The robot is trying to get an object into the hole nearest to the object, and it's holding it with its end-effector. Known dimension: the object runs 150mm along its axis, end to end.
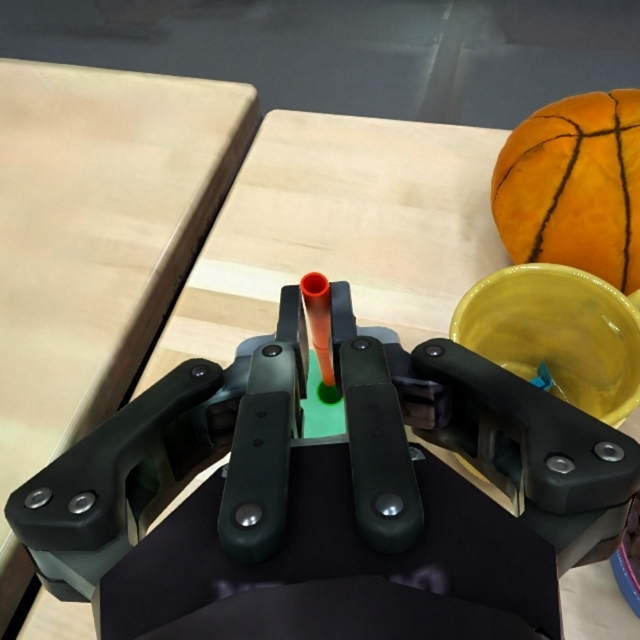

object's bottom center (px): (330, 377)
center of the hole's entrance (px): (331, 391)
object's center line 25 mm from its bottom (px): (328, 367)
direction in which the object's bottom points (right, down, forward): [0.05, 0.29, 0.96]
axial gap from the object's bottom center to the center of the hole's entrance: 2.4 mm
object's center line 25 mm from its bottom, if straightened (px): (325, 356)
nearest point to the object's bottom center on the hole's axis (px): (330, 389)
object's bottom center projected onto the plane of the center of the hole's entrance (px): (330, 379)

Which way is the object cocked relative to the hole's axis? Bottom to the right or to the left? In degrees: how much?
1 degree left

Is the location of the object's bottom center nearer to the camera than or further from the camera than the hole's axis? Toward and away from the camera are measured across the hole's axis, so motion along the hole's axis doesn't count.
further

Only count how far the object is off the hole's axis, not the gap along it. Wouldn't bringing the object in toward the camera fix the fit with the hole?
Yes

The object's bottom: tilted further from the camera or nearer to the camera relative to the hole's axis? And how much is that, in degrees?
15 degrees further

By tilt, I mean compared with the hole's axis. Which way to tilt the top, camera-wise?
Away from the camera.
